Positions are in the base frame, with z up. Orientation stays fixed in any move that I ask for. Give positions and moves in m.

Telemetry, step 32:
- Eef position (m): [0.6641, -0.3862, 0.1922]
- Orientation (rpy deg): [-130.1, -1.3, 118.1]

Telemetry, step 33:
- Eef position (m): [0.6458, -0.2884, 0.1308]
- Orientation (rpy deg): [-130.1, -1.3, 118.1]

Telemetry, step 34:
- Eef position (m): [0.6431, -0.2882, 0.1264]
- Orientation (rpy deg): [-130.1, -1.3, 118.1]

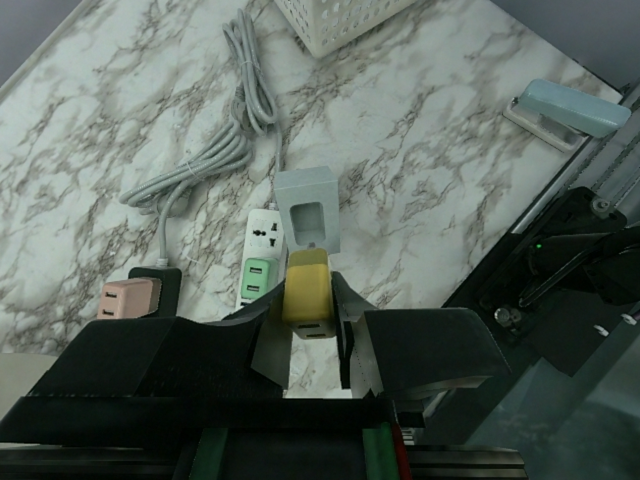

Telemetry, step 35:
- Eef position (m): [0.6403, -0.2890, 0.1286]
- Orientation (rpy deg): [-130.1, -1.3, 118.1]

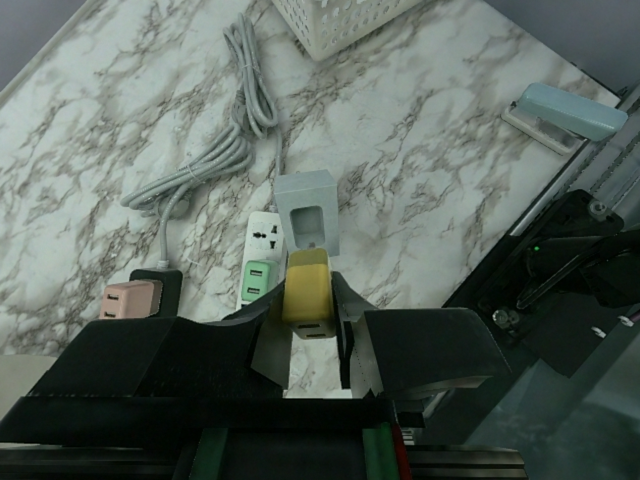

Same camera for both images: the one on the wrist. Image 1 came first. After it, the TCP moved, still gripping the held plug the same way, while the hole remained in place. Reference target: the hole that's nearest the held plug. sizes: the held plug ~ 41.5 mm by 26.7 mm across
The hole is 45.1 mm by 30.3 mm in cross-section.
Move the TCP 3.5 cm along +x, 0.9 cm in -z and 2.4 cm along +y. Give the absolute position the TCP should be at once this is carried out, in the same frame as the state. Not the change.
[0.6753, -0.2650, 0.1196]

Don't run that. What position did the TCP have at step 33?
[0.6458, -0.2884, 0.1308]

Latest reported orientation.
[-130.1, -1.3, 118.1]
